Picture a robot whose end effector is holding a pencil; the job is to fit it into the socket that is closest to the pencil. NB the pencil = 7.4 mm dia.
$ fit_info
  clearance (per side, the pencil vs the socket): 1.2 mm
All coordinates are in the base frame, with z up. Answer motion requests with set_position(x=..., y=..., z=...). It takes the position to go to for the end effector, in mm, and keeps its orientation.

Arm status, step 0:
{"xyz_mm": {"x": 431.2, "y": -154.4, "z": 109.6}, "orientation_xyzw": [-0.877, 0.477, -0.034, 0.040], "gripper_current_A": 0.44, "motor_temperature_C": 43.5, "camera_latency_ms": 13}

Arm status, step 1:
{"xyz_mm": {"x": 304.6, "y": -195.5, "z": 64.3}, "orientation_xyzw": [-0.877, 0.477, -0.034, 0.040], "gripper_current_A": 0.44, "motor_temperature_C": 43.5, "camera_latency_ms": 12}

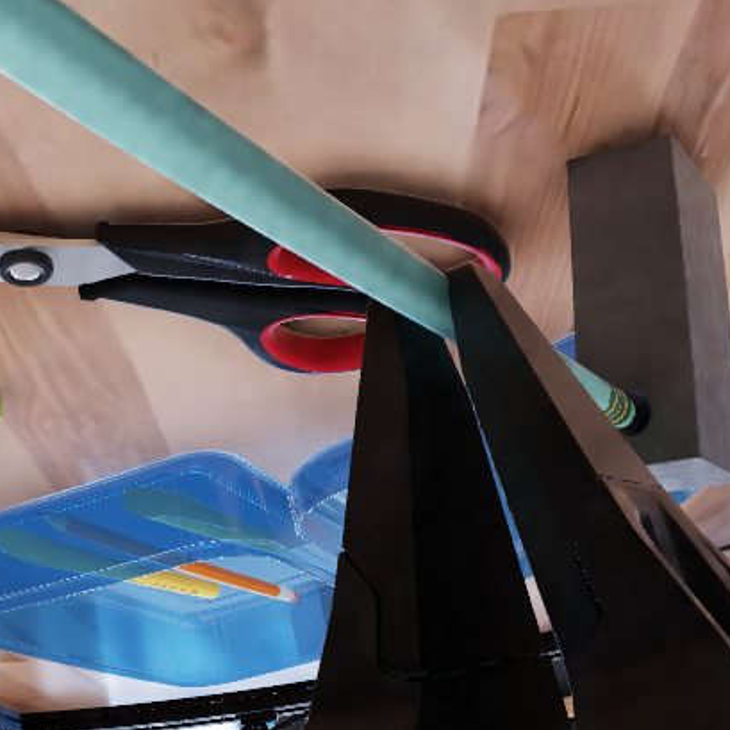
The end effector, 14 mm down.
set_position(x=304.6, y=-195.5, z=50.3)
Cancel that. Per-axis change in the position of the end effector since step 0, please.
{"x": -126.6, "y": -41.1, "z": -45.3}
